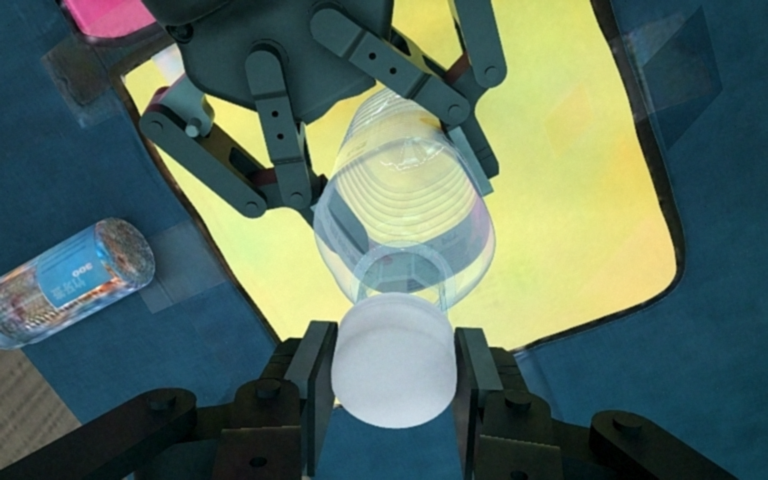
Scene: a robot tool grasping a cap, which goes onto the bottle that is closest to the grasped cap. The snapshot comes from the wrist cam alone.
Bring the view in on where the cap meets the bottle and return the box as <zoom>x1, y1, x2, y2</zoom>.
<zoom>320, 220, 490, 390</zoom>
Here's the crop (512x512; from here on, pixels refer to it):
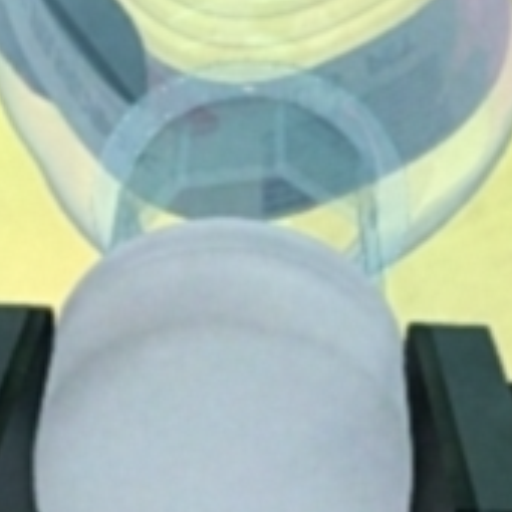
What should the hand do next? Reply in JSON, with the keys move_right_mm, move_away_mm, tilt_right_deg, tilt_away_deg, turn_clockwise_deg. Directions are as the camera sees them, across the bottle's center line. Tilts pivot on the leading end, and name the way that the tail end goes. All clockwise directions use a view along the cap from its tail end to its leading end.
{"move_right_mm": 1.6, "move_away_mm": -4.2, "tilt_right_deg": 0, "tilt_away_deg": -5, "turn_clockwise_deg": 0}
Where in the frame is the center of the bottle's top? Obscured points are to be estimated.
(248, 286)
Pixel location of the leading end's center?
(227, 365)
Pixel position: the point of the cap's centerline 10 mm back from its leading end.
(224, 437)
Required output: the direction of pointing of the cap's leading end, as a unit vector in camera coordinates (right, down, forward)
[0.05, -0.47, 0.88]
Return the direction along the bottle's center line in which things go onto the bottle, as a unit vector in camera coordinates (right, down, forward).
[0.05, -0.40, 0.92]
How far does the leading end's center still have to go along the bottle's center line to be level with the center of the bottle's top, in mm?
6.9 mm
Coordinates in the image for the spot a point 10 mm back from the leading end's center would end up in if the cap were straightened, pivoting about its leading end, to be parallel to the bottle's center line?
(224, 430)
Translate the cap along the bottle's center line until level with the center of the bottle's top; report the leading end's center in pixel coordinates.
(229, 324)
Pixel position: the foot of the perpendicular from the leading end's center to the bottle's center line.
(247, 325)
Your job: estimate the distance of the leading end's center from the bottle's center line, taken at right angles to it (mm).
4.5
